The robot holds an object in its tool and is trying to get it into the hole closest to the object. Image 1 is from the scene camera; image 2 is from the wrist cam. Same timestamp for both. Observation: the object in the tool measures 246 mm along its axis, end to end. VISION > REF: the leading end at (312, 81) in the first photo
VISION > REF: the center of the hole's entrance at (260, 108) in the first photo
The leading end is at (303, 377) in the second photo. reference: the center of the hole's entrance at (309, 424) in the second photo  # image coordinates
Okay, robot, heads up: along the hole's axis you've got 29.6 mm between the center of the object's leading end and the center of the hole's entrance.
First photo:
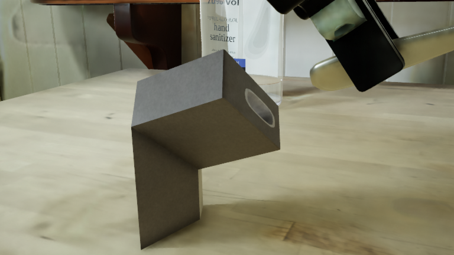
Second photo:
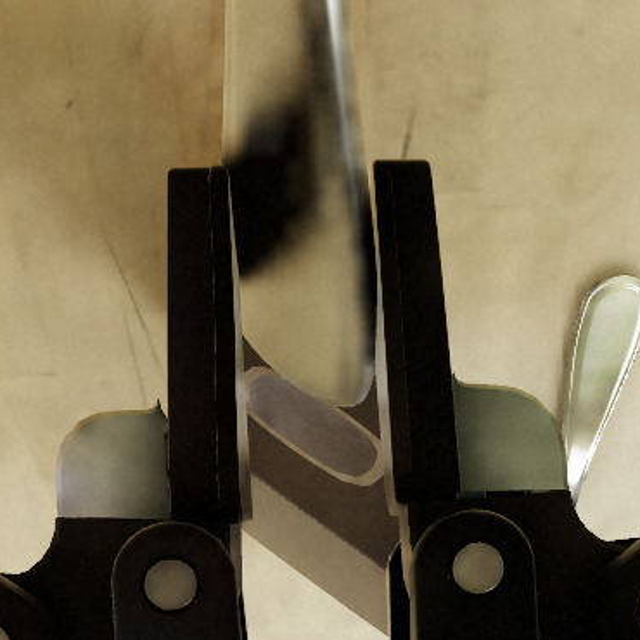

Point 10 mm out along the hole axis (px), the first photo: (278, 103)
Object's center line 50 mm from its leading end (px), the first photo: (422, 48)
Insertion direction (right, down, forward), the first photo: [-0.85, 0.24, 0.46]
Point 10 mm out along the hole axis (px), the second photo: (307, 400)
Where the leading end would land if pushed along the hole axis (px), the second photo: (311, 454)
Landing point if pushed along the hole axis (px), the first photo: (257, 97)

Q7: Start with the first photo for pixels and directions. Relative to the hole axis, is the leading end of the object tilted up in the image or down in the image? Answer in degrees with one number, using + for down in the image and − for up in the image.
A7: 0

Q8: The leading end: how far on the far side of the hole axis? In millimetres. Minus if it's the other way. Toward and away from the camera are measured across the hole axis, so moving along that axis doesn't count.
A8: -1

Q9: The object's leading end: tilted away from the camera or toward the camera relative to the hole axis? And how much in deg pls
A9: Away, 1°

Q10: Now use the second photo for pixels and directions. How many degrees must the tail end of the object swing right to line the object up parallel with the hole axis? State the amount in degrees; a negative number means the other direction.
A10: -1

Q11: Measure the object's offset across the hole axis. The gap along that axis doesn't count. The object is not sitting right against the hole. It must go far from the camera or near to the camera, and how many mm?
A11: Far from the camera, by 6 mm.

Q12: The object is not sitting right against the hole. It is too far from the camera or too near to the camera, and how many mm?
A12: Too near to the camera, by 6 mm.
